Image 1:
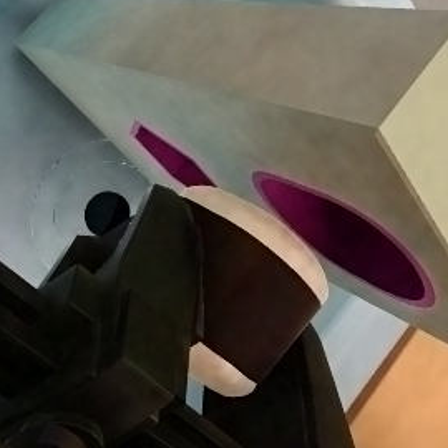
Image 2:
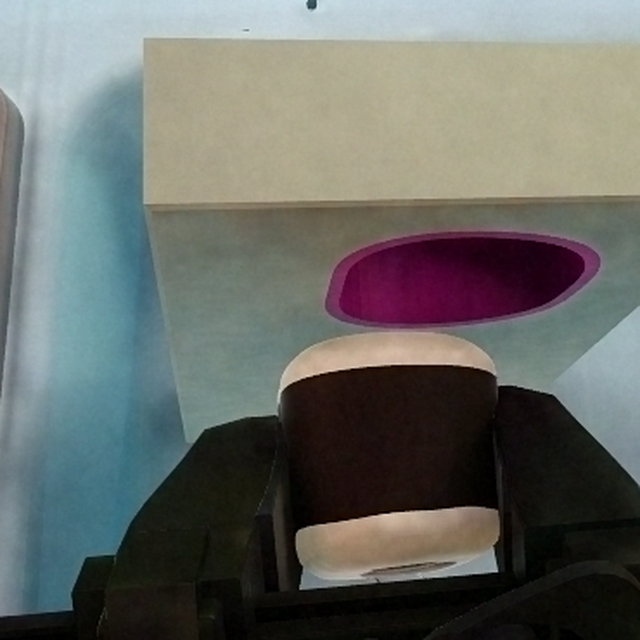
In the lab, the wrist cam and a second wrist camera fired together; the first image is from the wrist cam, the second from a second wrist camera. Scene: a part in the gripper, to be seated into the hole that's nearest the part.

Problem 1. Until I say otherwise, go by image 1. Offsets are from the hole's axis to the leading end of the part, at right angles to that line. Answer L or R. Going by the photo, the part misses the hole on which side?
L
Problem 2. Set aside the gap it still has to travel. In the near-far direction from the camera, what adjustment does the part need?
Move it farther from the camera.
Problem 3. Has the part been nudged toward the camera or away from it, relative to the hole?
Toward it
